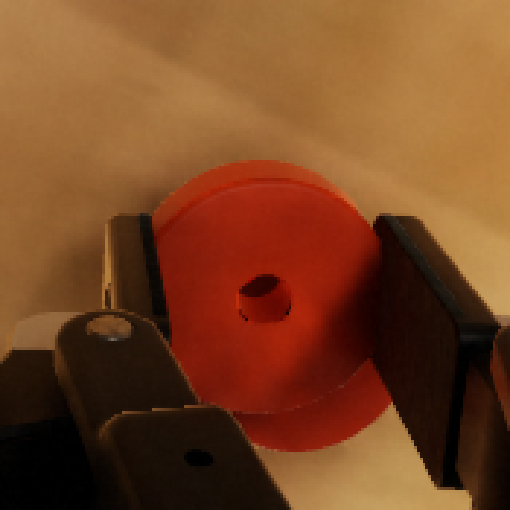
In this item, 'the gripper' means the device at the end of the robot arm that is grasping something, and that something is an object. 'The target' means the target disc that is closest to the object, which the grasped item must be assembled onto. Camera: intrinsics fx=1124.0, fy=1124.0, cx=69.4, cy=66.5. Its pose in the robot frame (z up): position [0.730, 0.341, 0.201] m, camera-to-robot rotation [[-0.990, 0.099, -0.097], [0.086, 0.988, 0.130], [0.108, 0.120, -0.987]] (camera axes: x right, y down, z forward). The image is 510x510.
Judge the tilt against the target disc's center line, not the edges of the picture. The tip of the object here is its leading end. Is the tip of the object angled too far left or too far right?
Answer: Too far right
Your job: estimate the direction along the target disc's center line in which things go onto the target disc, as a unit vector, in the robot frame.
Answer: [0.00, 0.00, -1.00]
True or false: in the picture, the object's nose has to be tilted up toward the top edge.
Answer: False
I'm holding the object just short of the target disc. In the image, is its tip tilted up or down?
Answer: Up
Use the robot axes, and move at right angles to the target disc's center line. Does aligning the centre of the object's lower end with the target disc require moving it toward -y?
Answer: no
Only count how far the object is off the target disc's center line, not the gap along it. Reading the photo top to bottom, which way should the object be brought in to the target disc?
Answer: Toward the bottom
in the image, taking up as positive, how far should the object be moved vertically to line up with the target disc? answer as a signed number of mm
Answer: -13.4 mm
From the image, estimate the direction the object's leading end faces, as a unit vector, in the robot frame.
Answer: [-0.12, -0.11, -0.99]
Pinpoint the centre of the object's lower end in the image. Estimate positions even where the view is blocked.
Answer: [254, 274]
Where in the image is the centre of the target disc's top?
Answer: [304, 343]
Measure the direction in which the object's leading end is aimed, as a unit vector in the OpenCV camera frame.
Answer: [0.00, -0.24, 0.97]
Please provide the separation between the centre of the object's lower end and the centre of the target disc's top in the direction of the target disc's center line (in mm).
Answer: 5.4
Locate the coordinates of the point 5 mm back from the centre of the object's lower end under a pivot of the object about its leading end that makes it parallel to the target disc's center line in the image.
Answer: [263, 284]
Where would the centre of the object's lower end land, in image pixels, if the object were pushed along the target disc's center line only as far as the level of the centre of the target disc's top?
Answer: [245, 263]
